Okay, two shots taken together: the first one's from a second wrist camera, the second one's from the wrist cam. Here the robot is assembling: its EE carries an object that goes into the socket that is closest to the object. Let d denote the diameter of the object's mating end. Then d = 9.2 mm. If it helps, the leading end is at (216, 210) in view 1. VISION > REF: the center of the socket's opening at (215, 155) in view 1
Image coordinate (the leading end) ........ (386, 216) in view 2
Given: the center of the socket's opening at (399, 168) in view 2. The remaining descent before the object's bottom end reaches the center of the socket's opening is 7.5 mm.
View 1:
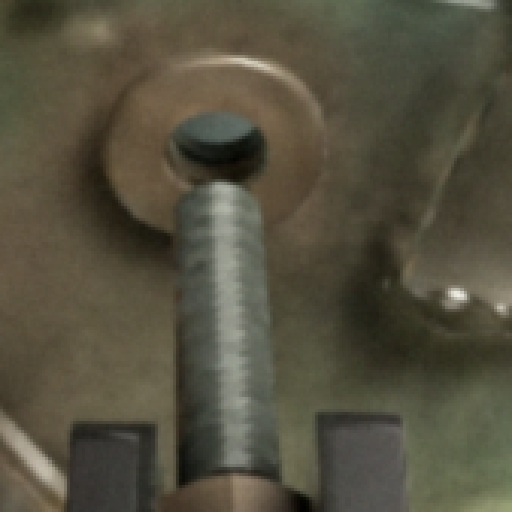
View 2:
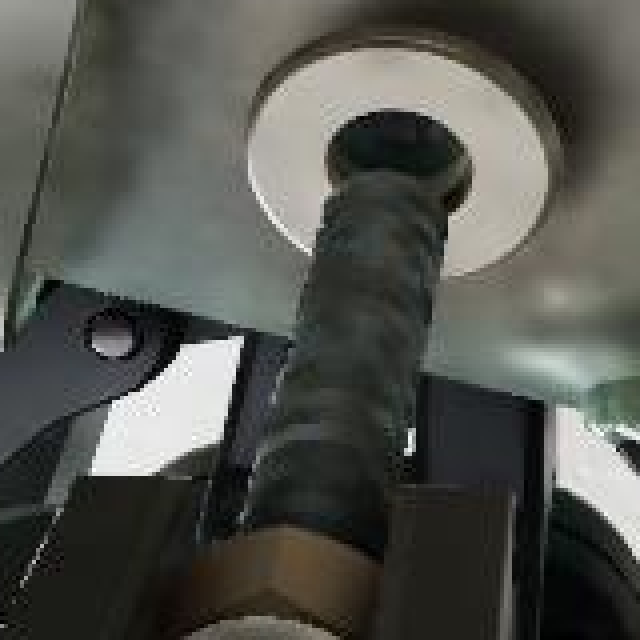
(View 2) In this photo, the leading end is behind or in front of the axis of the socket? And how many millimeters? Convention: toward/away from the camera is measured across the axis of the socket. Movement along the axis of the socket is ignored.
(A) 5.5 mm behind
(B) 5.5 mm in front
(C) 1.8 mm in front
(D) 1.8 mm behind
C
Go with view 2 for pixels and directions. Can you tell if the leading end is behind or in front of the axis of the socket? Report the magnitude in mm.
In front, 1.8 mm
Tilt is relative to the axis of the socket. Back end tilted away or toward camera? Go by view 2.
toward
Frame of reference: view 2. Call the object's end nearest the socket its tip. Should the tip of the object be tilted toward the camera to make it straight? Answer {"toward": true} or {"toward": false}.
{"toward": true}
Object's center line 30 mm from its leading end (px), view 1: (226, 436)
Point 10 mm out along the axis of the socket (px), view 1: (220, 211)
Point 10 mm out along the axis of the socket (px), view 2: (378, 259)
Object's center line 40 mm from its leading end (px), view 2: (291, 628)
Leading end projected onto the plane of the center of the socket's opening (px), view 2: (402, 149)
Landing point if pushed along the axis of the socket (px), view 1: (213, 169)
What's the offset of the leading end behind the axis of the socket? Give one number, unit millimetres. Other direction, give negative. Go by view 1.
1.8
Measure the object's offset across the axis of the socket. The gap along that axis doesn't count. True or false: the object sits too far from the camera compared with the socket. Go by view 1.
True
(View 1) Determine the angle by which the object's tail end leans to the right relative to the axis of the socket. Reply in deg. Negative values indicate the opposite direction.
-1.5
